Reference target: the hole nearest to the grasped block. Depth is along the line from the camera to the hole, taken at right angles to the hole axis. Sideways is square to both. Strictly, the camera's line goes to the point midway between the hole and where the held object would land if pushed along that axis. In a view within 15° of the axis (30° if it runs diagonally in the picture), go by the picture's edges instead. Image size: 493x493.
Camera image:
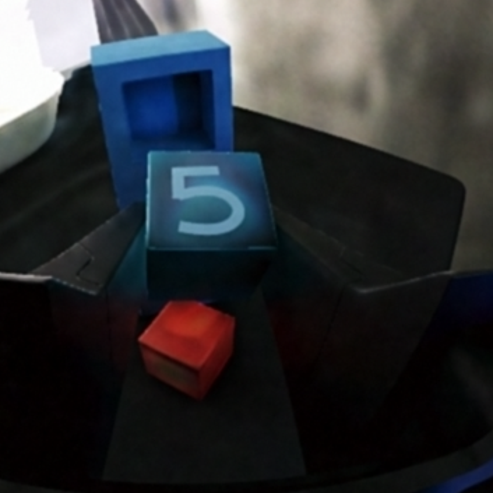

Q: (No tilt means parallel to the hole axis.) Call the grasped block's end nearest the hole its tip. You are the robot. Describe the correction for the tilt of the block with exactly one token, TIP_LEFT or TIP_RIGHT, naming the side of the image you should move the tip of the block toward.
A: TIP_LEFT

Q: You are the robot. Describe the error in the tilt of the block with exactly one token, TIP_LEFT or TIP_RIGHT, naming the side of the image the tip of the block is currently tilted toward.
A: TIP_RIGHT

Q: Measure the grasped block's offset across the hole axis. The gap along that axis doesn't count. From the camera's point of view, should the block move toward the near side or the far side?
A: Toward the near side.

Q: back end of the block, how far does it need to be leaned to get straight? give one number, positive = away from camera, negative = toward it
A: -12°

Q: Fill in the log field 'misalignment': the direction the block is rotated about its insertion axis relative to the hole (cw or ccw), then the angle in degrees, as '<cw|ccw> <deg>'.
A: cw 5

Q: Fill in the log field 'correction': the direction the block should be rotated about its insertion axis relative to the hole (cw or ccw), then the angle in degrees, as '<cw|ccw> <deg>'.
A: ccw 5

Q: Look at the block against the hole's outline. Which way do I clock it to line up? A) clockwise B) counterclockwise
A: B
